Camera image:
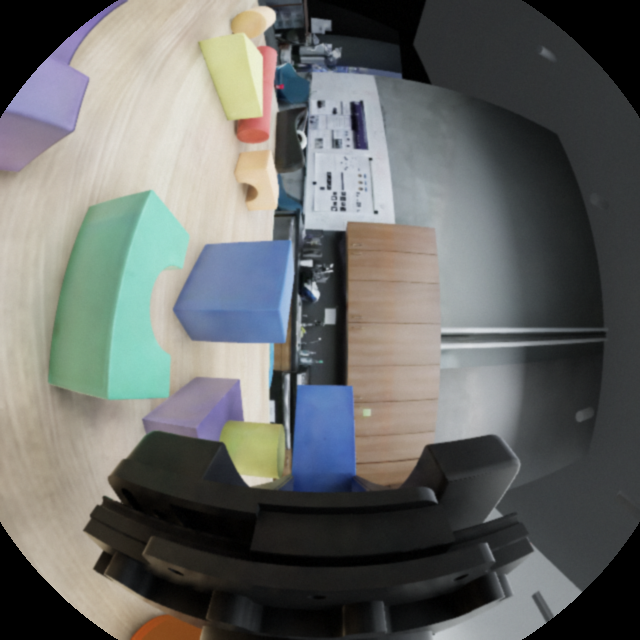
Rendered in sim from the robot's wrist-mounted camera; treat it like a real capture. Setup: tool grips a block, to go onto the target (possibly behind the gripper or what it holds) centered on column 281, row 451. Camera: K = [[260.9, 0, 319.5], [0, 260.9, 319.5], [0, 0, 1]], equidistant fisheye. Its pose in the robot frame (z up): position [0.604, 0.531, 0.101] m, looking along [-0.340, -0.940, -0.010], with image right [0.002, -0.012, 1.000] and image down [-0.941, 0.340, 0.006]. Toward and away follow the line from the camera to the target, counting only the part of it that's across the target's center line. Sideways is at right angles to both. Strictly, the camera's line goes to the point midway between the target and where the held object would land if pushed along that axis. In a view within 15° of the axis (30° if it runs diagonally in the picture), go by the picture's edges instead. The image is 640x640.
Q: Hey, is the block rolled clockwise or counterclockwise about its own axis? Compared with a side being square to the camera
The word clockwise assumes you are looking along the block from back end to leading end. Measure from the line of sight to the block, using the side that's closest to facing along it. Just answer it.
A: clockwise

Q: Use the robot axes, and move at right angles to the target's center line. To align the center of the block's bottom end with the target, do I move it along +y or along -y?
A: +y

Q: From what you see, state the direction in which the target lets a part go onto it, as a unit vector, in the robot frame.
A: [0.00, 0.00, -1.00]

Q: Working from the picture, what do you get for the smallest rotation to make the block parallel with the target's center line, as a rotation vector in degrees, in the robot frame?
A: [0, 0, 0]

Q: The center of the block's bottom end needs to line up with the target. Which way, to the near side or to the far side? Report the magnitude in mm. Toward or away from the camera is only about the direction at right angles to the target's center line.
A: Can't tell exactly from this view: somewhere between 21.0 mm to the near side and 1.0 mm to the near side. I'd look again from closer, or from another side.

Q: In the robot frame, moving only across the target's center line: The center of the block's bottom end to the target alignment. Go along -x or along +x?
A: +x

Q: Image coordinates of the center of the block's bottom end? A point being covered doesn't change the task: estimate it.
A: (298, 451)

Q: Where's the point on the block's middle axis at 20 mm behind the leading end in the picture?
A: (326, 452)

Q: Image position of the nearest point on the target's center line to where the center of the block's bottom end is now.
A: (296, 452)

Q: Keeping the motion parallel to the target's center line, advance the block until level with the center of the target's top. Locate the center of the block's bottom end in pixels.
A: (284, 451)
